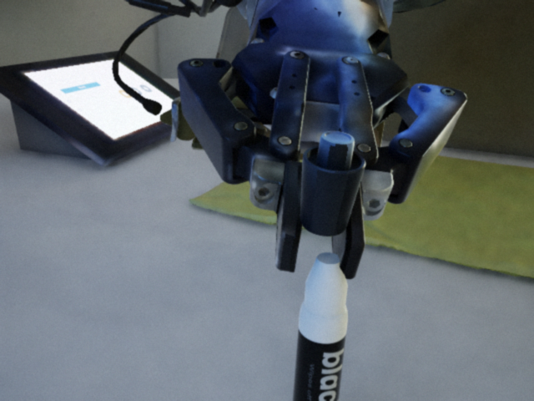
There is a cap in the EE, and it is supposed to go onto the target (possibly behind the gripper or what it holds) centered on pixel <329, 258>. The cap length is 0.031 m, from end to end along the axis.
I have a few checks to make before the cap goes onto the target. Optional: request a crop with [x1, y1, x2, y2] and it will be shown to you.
[230, 130, 410, 310]
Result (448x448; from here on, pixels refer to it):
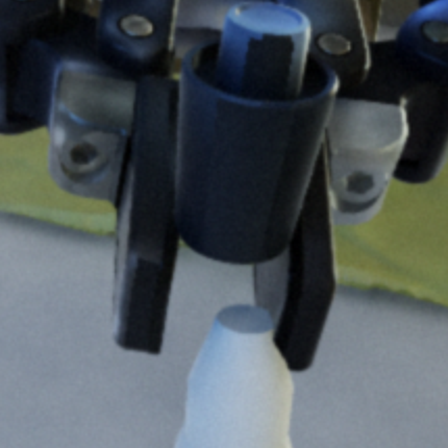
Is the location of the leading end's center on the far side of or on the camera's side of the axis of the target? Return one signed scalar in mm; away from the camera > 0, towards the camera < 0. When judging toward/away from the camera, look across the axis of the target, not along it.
1
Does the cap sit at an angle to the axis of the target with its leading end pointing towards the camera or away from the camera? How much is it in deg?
8° away
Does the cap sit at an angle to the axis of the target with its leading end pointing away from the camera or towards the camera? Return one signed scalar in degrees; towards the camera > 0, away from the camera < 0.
-8
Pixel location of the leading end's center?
(231, 231)
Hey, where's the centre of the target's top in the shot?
(246, 318)
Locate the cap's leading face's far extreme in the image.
(235, 201)
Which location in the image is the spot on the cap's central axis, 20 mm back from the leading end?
(255, 96)
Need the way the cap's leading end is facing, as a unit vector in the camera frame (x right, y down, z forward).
[-0.08, 0.85, 0.51]
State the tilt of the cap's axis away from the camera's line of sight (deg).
57
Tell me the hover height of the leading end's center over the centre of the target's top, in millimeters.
12
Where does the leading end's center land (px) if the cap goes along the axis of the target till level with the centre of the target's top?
(224, 314)
